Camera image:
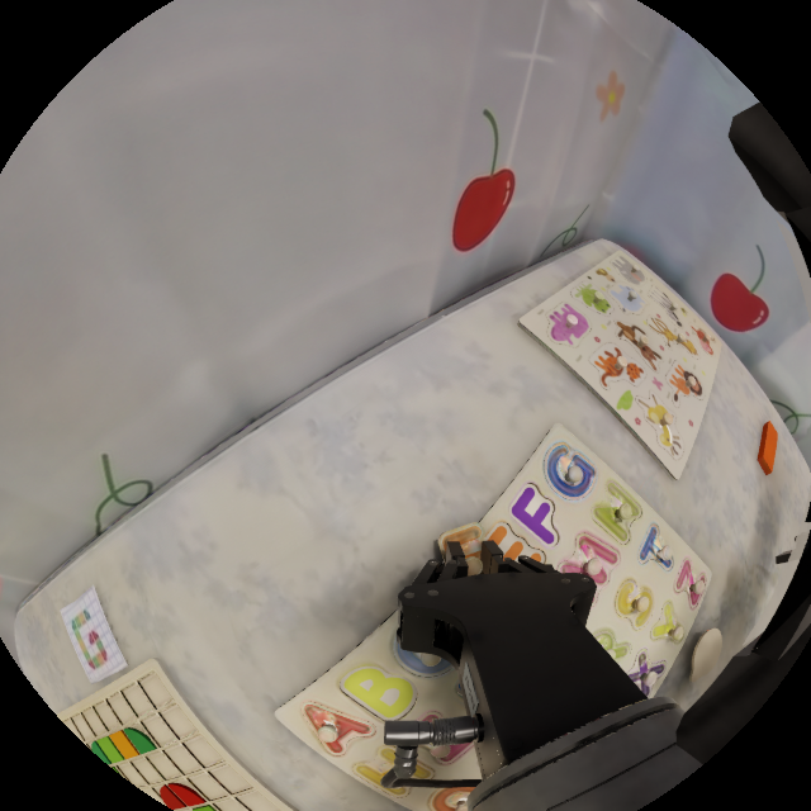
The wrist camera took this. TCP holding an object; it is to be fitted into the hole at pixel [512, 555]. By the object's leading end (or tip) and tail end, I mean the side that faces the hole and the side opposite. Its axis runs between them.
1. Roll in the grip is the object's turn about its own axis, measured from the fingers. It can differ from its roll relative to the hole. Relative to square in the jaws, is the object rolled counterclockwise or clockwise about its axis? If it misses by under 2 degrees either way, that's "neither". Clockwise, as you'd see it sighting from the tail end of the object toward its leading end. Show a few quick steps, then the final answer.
Across its leading end, its midline runs from [457, 527] to [481, 592]
Square in the fingers, that would run from [470, 524] to [469, 595]
So it's rolled about 20° counterclockwise
Final answer: Counterclockwise

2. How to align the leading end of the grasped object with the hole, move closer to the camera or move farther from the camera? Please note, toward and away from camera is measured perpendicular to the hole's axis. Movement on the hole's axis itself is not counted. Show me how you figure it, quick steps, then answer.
Leading end at [470, 560], hole at [512, 555]
Gap along the axis ≈ 6.2 mm
Pushed straight in, it lands at [467, 560]
Its miss has a component of 45.6 px closer to the camera
Scale that way ≈ 1.46 px/mm
Offset = 45.6 / 1.46 = 31.2 mm
Final answer: Farther

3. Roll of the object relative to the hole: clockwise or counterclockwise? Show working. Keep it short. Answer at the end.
Across its leading end, its midline runs from [457, 527] to [481, 592]
Matched to the hole, that would run from [442, 538] to [496, 581]
So it's rolled about 30° clockwise
Final answer: Clockwise

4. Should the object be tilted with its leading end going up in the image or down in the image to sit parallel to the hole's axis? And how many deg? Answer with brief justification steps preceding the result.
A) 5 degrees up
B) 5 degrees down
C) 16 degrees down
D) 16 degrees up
Leading end at [470, 560]
10 mm back along its center line: [473, 561]
If it were straight, that would be at [474, 560]
The difference has a component of 1.3 px down in the image
At about 1.63 px/mm, that's 1.3 / 1.63 = 0.8 mm
Its tail end leans asin(0.8 / 10) = 5° that way, so its leading end points up in the image
Final answer: B

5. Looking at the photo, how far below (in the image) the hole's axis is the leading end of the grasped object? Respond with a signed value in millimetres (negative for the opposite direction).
0.3
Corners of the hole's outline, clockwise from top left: [500, 516], [550, 555], [524, 593], [472, 553]
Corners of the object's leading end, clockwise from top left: [434, 535], [479, 518], [503, 582], [459, 601]
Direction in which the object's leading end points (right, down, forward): [-0.03, 0.40, 0.92]
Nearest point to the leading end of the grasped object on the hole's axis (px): [516, 554]
